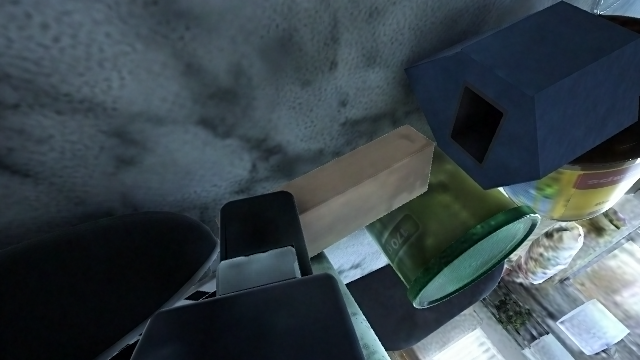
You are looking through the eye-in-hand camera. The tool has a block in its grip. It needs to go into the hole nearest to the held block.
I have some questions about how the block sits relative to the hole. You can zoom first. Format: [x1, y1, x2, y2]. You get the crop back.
[270, 40, 550, 320]
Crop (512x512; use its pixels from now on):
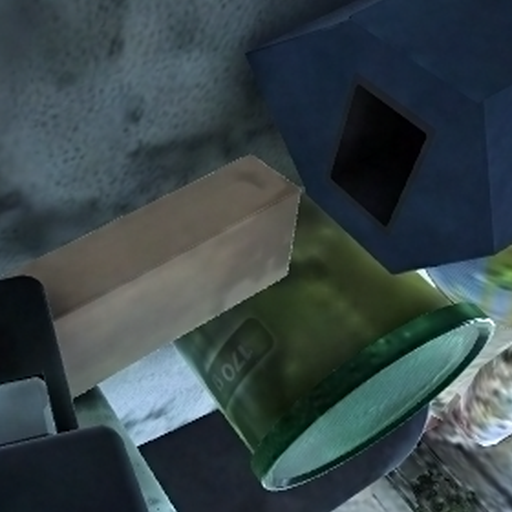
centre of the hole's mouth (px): (372,159)
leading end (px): (270,216)
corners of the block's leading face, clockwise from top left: (250,152), (302,188), (288,276), (243,238)
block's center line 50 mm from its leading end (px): (62,327)
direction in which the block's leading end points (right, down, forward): [0.86, -0.43, 0.28]
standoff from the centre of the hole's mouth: 23.3 mm
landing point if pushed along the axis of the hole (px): (358,168)
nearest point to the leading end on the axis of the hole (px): (281,208)

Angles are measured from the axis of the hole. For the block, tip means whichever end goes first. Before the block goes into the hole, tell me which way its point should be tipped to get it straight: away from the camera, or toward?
Toward

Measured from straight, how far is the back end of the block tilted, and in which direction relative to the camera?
5°, toward the camera

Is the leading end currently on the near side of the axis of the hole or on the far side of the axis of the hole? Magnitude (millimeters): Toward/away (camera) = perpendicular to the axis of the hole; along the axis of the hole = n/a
far side, 5.6 mm

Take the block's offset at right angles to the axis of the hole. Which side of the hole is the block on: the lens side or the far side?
the far side

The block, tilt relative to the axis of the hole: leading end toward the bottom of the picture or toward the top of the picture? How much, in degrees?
0°

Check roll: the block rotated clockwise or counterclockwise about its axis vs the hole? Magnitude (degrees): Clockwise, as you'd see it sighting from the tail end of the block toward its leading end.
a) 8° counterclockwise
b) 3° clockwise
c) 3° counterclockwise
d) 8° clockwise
a

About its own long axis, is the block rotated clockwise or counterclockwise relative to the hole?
counterclockwise
